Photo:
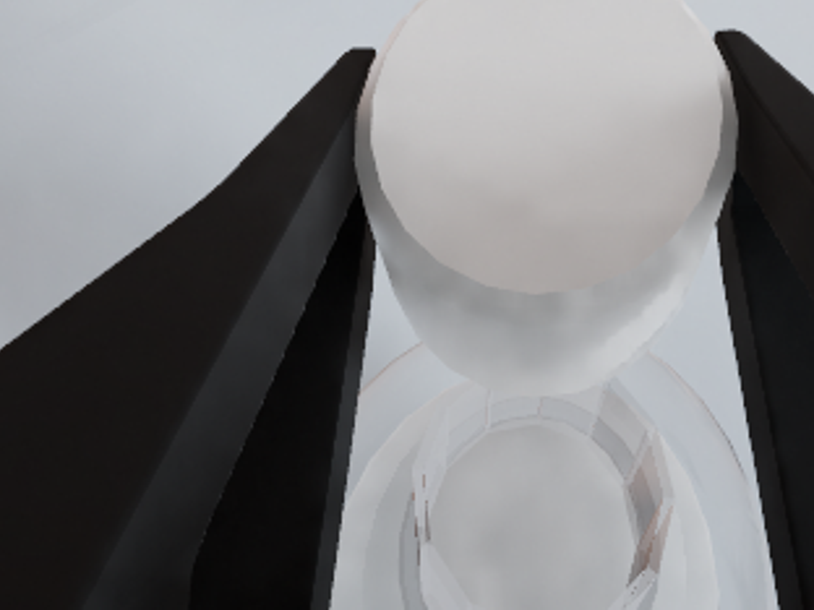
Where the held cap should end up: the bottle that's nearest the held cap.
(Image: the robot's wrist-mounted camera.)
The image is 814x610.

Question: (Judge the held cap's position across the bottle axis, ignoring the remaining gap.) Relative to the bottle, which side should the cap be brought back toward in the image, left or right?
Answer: Right

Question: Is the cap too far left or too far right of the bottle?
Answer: left

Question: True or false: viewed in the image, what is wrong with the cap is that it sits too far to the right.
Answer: False

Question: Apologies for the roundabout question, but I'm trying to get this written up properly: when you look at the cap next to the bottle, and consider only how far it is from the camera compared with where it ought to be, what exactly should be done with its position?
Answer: Move it closer to the camera

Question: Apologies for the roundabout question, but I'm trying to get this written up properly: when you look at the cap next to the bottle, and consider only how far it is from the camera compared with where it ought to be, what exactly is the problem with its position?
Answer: It's too far from the camera

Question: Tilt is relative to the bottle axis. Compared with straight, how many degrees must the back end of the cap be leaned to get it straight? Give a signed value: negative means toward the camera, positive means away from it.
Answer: +9°

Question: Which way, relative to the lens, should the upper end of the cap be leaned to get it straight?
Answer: Away from the lens

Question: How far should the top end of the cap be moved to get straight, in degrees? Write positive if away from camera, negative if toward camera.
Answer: +9°

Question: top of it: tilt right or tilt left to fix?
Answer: right

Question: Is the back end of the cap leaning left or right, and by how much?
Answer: Left, 2°

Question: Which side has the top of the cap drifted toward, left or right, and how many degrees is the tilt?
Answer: Left, 2°
